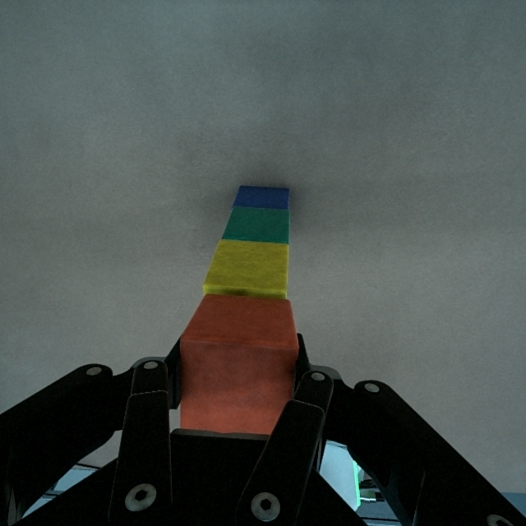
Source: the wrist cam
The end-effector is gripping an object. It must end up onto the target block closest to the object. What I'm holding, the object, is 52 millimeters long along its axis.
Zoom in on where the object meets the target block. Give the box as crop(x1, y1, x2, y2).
crop(120, 200, 380, 460)
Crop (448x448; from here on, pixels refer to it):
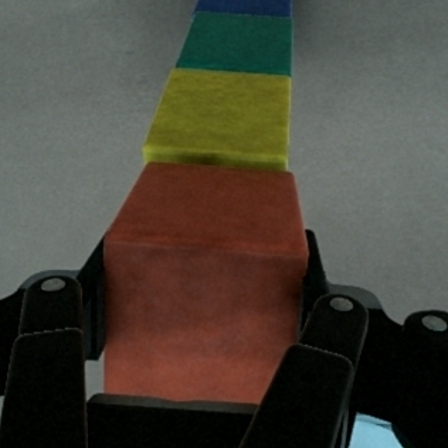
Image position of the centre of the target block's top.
[214, 202]
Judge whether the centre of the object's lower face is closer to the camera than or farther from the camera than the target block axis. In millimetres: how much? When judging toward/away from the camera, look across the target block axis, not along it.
0.0 mm
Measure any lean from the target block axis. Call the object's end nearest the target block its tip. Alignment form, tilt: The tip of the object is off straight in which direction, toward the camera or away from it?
The tip is off straight by 24° away from the camera.
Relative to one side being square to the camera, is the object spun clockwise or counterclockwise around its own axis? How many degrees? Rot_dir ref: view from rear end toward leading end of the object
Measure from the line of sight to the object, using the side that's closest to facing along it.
5° counterclockwise
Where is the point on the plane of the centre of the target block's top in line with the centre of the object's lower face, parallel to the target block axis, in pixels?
[221, 203]
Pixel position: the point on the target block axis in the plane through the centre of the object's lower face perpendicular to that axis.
[209, 231]
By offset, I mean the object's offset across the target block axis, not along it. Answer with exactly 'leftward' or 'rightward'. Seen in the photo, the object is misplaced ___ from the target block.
rightward
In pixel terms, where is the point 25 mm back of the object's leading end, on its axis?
[210, 272]
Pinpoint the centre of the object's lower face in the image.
[216, 232]
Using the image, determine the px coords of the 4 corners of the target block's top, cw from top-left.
[140, 149], [286, 160], [278, 249], [153, 238]
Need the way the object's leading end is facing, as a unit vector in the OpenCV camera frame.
[0.02, -0.25, 0.97]
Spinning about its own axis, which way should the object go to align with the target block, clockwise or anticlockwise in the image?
It should go anticlockwise.
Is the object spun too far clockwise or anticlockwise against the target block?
clockwise
